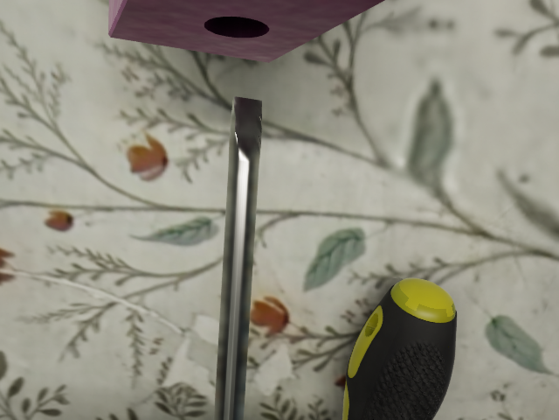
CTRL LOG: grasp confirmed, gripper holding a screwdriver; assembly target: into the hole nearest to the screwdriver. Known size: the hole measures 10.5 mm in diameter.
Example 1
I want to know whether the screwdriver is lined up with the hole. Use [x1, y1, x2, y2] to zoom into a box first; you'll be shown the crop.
[140, 0, 470, 330]
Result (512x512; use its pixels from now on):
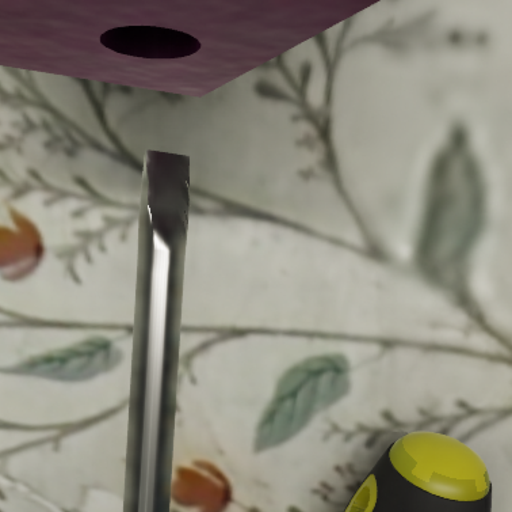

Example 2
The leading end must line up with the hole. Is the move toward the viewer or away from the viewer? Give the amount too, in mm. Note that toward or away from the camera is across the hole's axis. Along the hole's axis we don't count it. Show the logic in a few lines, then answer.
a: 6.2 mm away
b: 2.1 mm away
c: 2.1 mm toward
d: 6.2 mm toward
Leading end at (167, 153), hole at (150, 43)
Gap along the axis ≈ 11.6 mm
Pushed straight in, it lands at (171, 37)
Its miss has a component of 6.9 px toward the viewer
Scale that way ≈ 3.22 px/mm
Offset = 6.9 / 3.22 = 2.1 mm
=> b

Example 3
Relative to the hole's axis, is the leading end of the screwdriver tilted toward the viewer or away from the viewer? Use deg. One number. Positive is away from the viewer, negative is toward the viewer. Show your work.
Leading end at (167, 153)
30 mm back along its center line: (150, 448)
If it were straight, that would be at (157, 447)
The difference has a component of 0.8 px toward the viewer
At about 1.89 px/mm, that's 0.8 / 1.89 = 0.4 mm
Its tail end leans asin(0.4 / 30) = 1° that way, so its leading end points away from the viewer
=> 1

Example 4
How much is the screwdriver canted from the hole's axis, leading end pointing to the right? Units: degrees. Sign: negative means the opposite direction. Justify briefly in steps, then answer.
Leading end at (167, 153)
30 mm back along its center line: (150, 448)
If it were straight, that would be at (157, 447)
The difference has a component of 6.8 px to the left
At about 9.78 px/mm, that's 6.8 / 9.78 = 0.7 mm
Its tail end leans asin(0.7 / 30) = 1° that way, so its leading end points to the right
=> 1

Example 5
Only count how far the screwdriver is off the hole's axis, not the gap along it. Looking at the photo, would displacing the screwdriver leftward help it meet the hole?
Yes

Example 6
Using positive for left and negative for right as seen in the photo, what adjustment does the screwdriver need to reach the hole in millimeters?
+2.1 mm

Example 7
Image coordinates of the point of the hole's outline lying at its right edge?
(201, 46)

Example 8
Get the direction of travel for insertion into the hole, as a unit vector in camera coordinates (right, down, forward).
[0.04, -1.00, -0.03]

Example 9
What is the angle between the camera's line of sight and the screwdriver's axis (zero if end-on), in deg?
79°

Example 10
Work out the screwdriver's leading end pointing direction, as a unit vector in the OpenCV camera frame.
[0.06, -1.00, -0.02]

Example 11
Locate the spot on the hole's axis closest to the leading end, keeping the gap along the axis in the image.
(146, 156)

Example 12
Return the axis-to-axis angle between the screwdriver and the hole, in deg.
2°
